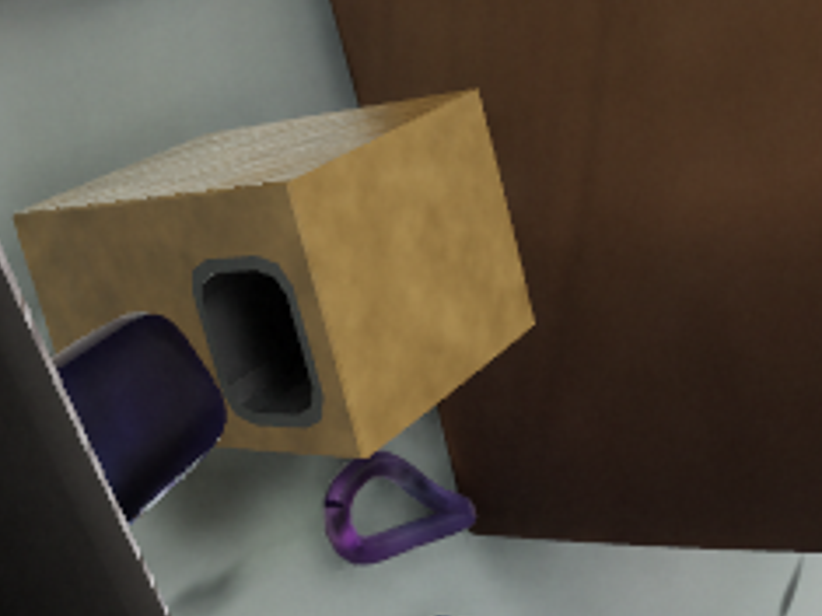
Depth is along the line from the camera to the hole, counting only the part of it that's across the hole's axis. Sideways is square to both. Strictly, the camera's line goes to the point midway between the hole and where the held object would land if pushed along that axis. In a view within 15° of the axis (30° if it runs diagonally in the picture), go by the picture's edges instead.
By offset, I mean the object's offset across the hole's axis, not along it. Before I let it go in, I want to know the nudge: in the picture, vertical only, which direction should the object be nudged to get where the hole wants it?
Down

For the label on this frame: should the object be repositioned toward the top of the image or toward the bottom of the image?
Bottom

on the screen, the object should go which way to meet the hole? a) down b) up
a

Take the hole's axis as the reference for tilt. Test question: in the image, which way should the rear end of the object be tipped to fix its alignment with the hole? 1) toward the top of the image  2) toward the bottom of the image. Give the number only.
1

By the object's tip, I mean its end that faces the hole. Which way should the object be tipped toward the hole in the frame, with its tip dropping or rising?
dropping

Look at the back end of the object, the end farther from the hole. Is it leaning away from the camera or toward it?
Toward it

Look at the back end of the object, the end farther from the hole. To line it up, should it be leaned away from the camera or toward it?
Away

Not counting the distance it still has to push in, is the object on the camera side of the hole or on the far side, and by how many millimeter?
On the camera side, 11.5 mm.

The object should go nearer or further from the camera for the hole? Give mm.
Further, 11.5 mm.

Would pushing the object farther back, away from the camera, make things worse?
No

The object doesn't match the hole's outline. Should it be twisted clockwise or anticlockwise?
clockwise
